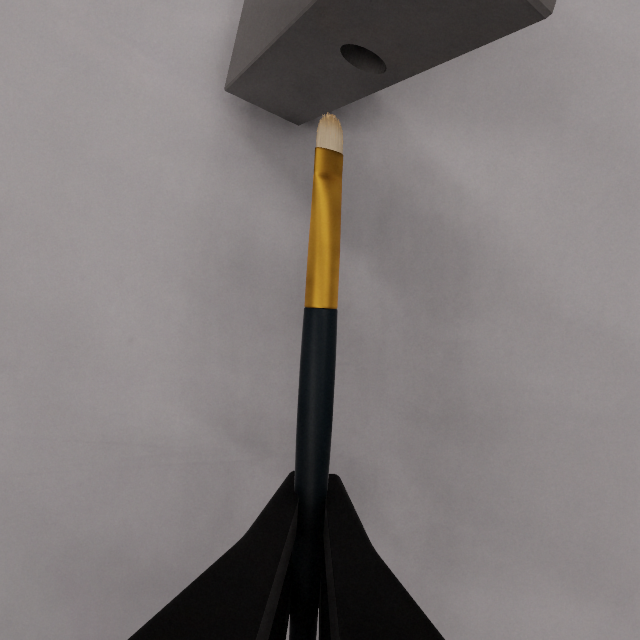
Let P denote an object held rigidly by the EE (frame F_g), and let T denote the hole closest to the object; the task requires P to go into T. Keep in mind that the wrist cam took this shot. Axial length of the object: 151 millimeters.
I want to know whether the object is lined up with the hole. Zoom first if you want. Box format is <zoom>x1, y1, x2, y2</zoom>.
<zoom>200, 0, 470, 270</zoom>
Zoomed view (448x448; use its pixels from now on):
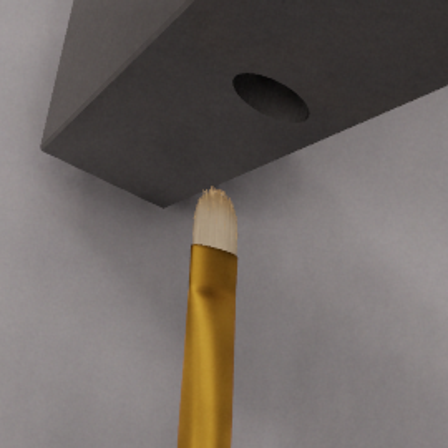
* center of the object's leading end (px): [218, 187]
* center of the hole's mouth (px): [271, 99]
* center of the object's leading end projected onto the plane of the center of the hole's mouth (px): [245, 83]
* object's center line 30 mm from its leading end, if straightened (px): [160, 411]

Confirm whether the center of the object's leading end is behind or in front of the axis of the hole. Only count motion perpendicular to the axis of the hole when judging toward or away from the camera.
in front

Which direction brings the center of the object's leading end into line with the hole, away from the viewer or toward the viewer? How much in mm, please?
away, 2 mm

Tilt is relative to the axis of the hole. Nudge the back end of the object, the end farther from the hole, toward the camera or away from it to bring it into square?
Away from it

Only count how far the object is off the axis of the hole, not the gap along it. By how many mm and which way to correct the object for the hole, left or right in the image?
4 mm right

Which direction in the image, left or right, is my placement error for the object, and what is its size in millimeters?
Left, 4 mm

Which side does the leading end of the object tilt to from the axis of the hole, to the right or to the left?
left

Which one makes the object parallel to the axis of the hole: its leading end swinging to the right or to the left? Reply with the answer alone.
right
